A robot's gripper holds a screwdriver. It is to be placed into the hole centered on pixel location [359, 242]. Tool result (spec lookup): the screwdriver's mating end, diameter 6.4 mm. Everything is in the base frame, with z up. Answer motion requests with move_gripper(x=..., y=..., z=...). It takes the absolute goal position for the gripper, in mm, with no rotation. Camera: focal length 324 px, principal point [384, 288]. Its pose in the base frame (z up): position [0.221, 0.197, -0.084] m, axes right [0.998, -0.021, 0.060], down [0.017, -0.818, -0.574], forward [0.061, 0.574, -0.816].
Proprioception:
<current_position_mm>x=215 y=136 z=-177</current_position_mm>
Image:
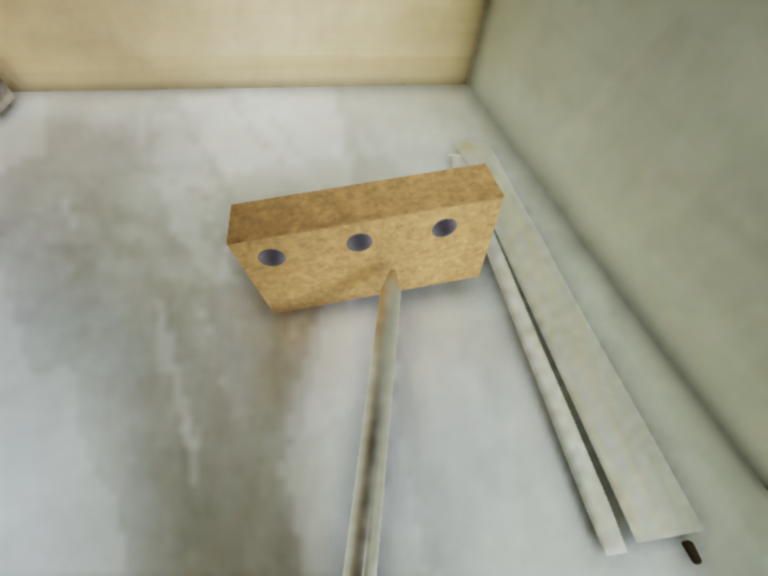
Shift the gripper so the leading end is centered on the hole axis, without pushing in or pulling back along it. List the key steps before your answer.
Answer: Now at x=215 y=136 z=-177
Move by x=-10 y=-2 z=7
x: 215 - 10 = 205
y: 136 - 2 = 134
z: -177 + 7 = -170
=> move_gripper(x=205, y=134, z=-170)
